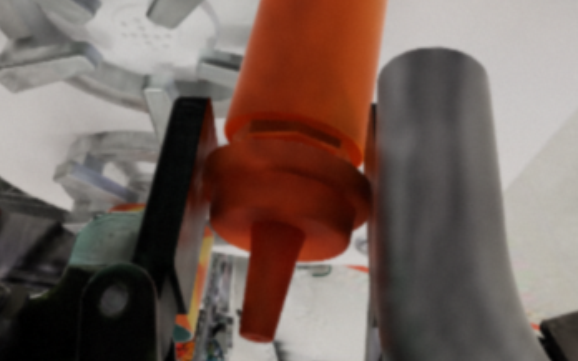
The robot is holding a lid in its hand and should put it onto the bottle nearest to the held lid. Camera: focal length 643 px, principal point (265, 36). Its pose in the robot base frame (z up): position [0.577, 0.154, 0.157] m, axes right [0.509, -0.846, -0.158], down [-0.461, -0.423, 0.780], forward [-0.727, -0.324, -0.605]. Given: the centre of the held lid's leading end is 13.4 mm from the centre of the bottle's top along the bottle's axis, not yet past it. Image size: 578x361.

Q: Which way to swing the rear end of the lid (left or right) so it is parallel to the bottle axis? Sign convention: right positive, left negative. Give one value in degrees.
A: -0.7

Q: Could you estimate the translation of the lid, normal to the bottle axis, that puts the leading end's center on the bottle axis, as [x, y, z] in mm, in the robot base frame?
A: [-16.0, -8.7, 0.0]

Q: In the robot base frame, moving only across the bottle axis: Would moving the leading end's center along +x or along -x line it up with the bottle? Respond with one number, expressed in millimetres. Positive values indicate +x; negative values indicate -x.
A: -16

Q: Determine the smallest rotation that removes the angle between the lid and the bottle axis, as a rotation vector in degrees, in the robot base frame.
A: [0, -1, 0]

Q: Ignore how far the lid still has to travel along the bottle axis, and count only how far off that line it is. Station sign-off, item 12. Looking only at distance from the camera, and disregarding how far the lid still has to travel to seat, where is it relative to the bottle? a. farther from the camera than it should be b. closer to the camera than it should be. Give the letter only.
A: b

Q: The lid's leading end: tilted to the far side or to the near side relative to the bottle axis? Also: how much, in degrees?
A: 1.1° to the far side

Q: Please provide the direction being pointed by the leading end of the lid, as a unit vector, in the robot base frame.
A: [-0.02, 0.00, -1.00]
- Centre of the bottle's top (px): (289, 161)
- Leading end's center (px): (287, 180)
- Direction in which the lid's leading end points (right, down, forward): [0.15, -0.77, 0.62]
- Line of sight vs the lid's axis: 63.7°
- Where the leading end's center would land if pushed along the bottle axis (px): (295, 124)
